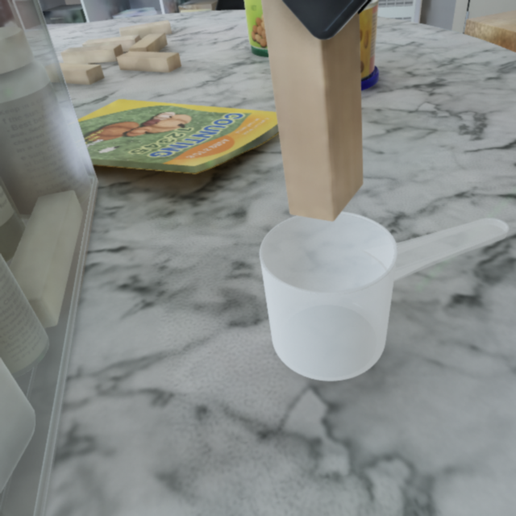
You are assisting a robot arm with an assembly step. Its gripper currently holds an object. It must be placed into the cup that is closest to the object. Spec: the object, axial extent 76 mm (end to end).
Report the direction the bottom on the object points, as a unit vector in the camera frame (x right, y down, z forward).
[0.16, 0.80, 0.58]

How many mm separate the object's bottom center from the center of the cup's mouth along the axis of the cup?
18.0 mm

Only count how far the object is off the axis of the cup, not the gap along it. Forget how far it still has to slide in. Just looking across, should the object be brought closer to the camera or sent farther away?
closer

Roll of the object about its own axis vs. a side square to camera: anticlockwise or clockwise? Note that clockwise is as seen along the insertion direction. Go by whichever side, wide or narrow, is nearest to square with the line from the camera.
Clockwise

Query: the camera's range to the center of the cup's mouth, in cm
15.8 cm

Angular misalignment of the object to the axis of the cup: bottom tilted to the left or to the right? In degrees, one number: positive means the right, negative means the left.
3

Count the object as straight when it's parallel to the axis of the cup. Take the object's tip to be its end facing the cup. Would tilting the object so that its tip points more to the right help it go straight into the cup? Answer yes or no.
no

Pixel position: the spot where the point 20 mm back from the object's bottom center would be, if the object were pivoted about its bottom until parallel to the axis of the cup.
(327, 141)

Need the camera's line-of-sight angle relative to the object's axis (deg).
61

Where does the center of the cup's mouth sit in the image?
(326, 247)

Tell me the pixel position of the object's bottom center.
(327, 199)

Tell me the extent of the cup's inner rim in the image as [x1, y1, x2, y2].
[262, 212, 394, 290]

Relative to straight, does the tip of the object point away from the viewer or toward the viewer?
toward

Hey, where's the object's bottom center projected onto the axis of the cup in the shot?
(326, 202)
